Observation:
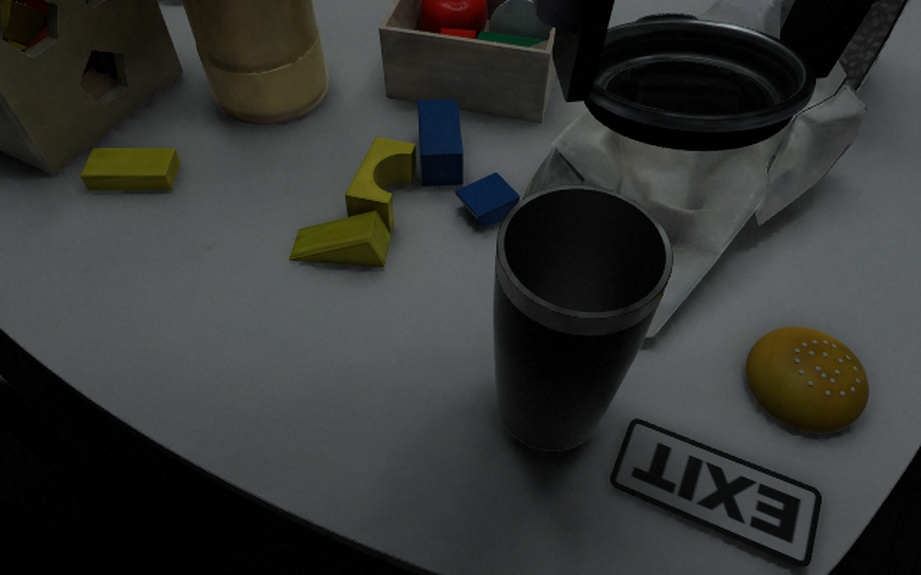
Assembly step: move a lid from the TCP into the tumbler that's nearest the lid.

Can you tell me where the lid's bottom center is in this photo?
x=683, y=99
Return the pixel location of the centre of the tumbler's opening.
x=584, y=246
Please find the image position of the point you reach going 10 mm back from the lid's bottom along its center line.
x=689, y=69
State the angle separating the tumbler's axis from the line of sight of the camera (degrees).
41.4°
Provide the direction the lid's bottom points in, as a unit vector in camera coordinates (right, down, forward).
[0.04, 0.74, 0.67]
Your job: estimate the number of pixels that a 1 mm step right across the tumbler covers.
2.5
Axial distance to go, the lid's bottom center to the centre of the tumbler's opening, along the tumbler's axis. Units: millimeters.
74.6 mm
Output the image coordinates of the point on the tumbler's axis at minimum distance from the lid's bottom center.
x=618, y=94
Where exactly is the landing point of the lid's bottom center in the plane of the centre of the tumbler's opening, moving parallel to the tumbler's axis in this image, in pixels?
x=635, y=251
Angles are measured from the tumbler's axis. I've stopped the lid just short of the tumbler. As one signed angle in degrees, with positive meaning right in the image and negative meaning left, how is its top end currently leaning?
-5.5°
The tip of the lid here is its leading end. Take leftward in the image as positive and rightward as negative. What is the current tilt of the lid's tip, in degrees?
-5.5°
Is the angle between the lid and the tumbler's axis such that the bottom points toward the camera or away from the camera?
Toward
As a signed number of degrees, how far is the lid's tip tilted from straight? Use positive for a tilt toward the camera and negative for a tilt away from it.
+9.5°
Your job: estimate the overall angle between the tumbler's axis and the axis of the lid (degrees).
11.0°
